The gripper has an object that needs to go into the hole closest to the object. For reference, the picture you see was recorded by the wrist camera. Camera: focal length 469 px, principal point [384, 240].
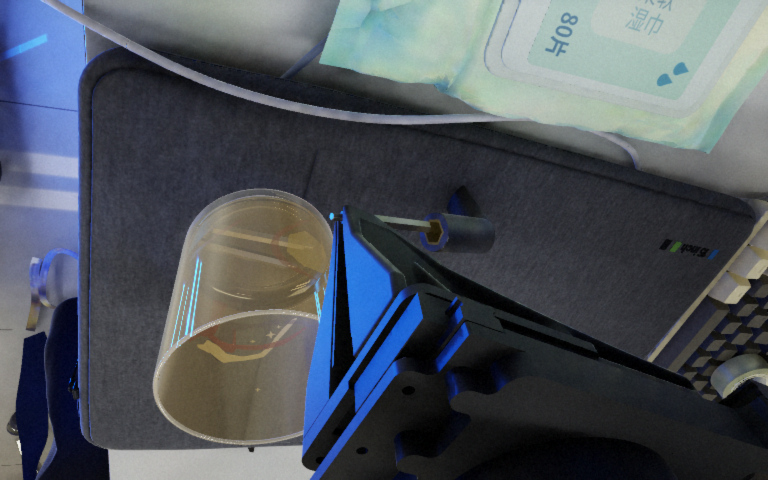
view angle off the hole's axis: 43 degrees
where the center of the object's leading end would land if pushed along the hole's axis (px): [431, 227]
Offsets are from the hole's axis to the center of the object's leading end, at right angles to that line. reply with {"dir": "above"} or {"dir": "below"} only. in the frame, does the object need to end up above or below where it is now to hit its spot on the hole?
{"dir": "below"}
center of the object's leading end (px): [426, 227]
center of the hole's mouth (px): [433, 232]
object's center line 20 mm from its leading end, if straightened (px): [392, 223]
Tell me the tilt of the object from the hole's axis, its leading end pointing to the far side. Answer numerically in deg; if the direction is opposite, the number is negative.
-1
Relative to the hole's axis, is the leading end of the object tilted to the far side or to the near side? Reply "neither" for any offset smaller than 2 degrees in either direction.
neither
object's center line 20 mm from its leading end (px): [392, 223]
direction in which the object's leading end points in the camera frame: [0.76, 0.06, 0.65]
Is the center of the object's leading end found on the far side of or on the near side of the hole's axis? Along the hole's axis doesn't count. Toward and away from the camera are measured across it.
far side
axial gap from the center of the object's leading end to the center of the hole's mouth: 3 mm
